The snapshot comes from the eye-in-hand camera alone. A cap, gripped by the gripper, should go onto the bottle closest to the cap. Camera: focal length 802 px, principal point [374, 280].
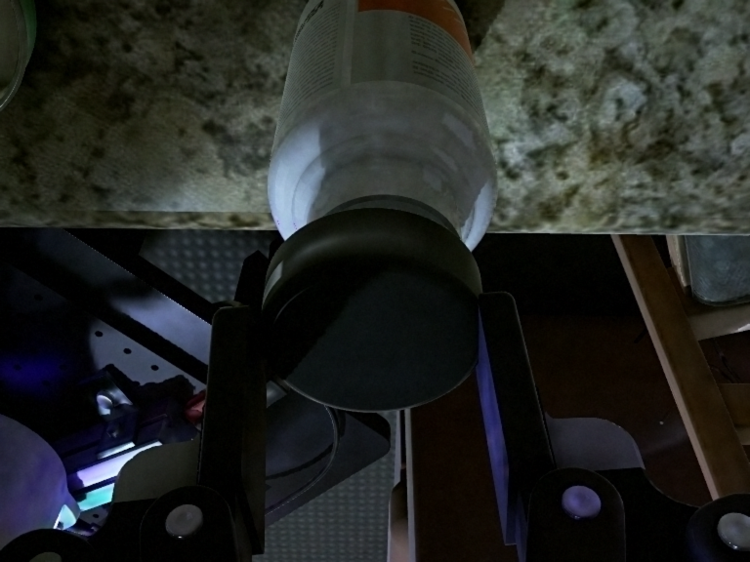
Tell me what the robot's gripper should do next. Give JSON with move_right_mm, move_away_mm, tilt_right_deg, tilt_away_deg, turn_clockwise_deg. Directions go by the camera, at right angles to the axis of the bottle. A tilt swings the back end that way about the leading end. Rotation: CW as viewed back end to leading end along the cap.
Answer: {"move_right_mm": 1.9, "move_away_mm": -0.1, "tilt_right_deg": -1, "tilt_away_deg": -4, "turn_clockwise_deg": 0}
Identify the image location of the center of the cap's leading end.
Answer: [373, 290]
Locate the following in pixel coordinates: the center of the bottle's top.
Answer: [383, 262]
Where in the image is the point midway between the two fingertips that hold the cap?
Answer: [373, 333]
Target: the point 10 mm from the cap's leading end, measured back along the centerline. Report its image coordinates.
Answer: [373, 329]
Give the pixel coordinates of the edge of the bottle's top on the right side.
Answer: [464, 262]
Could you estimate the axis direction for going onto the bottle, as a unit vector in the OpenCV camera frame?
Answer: [0.00, -0.63, 0.77]
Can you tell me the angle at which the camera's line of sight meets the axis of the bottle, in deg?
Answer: 38°
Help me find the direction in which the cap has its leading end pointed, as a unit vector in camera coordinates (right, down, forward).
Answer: [-0.01, -0.69, 0.73]
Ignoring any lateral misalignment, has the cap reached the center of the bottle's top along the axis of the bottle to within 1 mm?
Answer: No
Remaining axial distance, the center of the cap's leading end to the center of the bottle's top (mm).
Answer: 8.4 mm
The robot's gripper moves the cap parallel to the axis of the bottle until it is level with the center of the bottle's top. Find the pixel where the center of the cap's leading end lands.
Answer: [373, 262]
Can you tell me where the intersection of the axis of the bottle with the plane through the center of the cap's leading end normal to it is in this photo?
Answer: [383, 290]
